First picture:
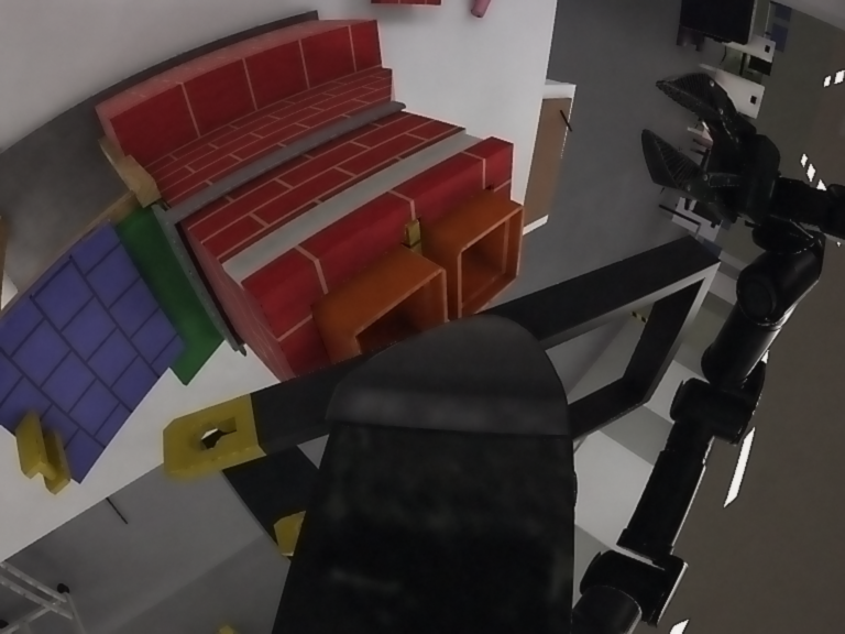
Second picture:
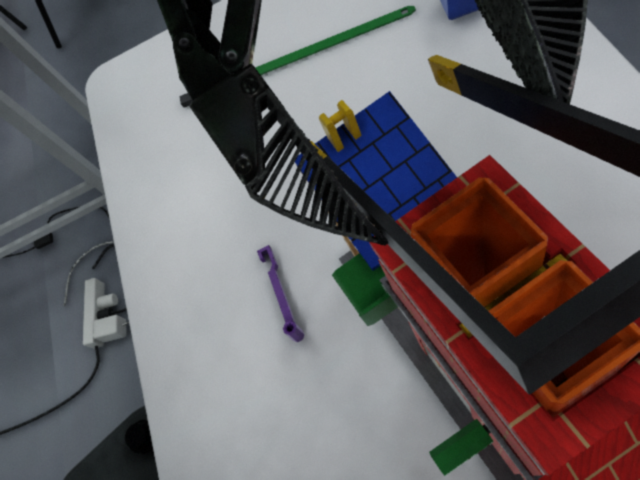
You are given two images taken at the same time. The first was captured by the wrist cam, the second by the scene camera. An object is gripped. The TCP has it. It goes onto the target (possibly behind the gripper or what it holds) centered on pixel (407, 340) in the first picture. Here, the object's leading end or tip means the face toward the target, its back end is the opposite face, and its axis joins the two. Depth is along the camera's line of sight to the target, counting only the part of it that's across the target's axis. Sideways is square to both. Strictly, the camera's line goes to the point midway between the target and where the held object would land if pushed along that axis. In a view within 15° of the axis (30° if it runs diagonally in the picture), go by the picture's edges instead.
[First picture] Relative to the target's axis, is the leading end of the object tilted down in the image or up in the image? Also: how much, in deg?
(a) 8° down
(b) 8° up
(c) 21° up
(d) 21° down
c
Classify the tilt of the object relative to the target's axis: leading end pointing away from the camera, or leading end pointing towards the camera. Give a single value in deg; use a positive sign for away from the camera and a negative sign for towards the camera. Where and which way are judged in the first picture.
12
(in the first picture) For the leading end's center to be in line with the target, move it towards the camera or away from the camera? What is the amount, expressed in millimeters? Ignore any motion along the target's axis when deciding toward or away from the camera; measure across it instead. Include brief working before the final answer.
The first picture: leading end at x=472, y=401, target at x=407, y=340
The second picture: leading end at x=471, y=185, target at x=476, y=234
Let g be the gap along the axis, d the offset away from the first picture's camera, and s the offset downward in the first picture
s ≈ 3.4 mm
In the first picture it looks 26.3 mm out along the axis: 0.86 g + 0.5 d - 0.01 s = 26.3
In the second picture it looks 18.2 mm out along the axis: 0.41 g - 0.81 d + 0.41 s = 18.2
Solving: g = 33.0 mm, d = -4.1 mm
=> 4.1 mm away
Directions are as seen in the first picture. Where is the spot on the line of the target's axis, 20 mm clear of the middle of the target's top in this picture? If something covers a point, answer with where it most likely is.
x=450, y=372
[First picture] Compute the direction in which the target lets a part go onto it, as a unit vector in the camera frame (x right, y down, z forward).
[-0.72, -0.48, 0.50]
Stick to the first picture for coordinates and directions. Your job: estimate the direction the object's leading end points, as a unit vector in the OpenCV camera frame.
[-0.37, -0.65, 0.66]
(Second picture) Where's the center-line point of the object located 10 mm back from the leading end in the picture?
x=463, y=164
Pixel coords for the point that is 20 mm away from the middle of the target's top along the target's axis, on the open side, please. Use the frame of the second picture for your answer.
x=475, y=213
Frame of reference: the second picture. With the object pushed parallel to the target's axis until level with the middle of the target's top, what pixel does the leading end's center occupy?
x=473, y=222
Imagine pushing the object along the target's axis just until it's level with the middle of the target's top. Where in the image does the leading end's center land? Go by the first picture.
x=396, y=345
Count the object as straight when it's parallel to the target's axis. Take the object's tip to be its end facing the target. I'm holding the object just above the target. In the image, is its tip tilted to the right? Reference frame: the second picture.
Yes
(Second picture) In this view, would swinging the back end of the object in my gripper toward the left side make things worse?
Yes
